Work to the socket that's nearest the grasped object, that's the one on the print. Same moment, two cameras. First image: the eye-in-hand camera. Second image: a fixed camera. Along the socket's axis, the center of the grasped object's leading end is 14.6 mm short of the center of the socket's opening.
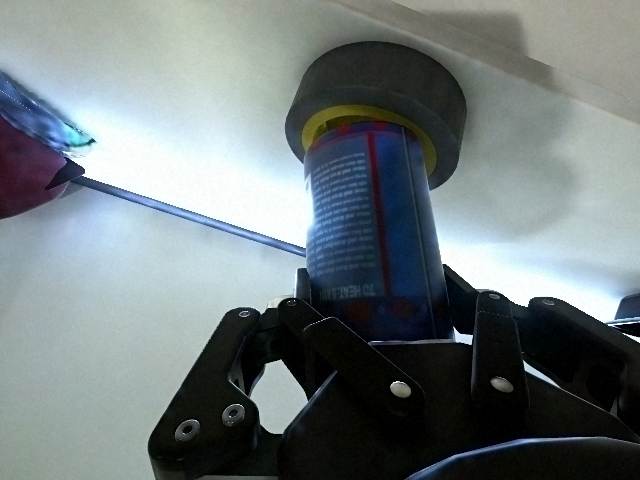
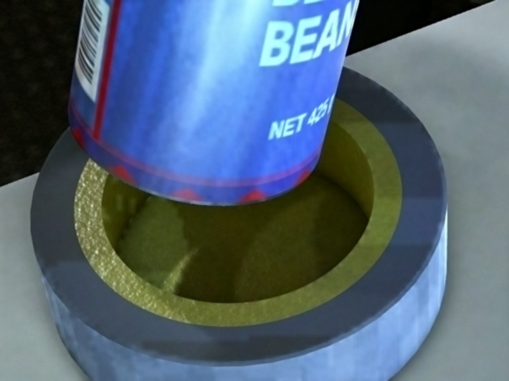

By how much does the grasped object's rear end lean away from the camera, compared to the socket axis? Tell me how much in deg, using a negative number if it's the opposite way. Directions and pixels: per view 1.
-2

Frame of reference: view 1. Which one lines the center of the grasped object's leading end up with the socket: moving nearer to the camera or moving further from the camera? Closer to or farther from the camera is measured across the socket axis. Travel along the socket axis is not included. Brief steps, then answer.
View 1: leading end at (360, 159), socket at (365, 156)
View 2: leading end at (194, 129), socket at (237, 194)
Let g be the gap along the axis, d the offset away from view 1's camera, and s the offset to the right in view 1
s ≈ -2.2 mm
In view 1 it looks 2.8 mm out along the axis: 0.83 g + 0.55 d = 2.8
In view 2 it looks 20.2 mm out along the axis: 0.66 g - 0.67 d + 0.34 s = 20.2
Solving: g = 14.6 mm, d = -16.9 mm
Final answer: further

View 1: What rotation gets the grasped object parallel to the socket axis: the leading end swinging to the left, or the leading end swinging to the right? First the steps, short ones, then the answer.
Leading end at (360, 159)
50 mm back along its center line: (368, 233)
If it were straight, that would be at (339, 231)
The difference has a component of 28.0 px to the right
At about 1.71 px/mm, that's 28.0 / 1.71 = 16.4 mm
Its rear end leans asin(16.4 / 50) = 19° that way, so its leading end points to the left
Final answer: right
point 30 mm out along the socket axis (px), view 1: (354, 193)
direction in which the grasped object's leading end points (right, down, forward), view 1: [-0.04, -0.95, 0.31]
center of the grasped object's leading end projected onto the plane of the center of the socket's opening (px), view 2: (199, 163)
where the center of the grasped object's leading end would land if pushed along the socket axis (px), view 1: (366, 141)
